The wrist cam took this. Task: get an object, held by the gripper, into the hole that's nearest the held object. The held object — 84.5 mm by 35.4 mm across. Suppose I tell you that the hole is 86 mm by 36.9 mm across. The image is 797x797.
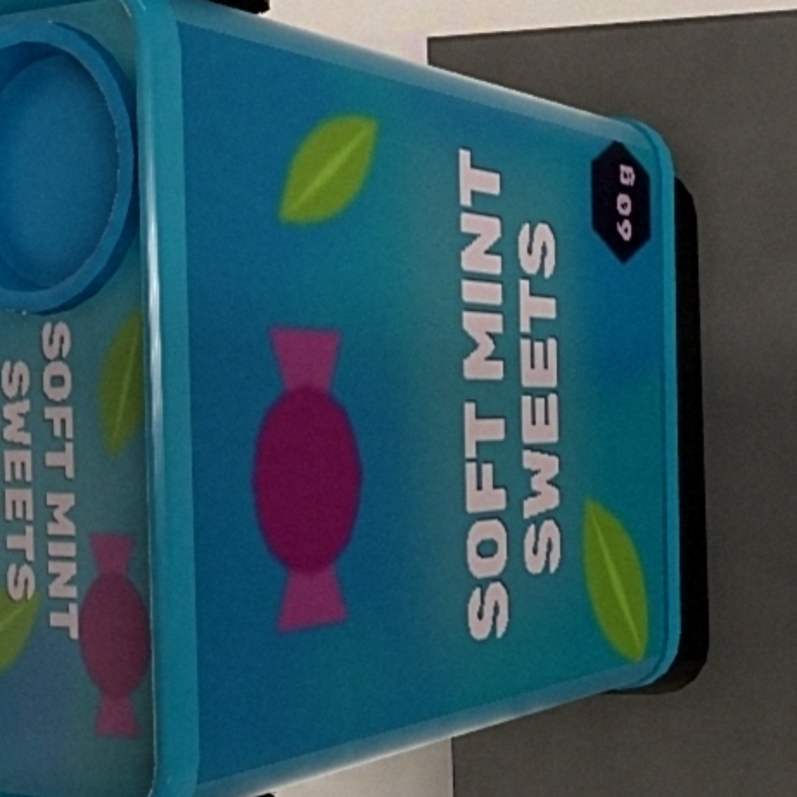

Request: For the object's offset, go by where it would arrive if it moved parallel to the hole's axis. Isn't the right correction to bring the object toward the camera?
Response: No
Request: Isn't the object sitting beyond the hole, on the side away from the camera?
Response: No
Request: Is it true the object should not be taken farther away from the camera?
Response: No
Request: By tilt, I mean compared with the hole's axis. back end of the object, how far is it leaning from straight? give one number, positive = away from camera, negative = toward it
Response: +13°
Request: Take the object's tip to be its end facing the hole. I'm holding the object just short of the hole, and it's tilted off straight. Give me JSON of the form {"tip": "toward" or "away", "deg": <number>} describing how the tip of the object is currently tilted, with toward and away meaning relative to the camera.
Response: {"tip": "toward", "deg": 13}
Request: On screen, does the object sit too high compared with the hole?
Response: Yes
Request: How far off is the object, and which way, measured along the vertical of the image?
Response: 4.6 mm toward the top
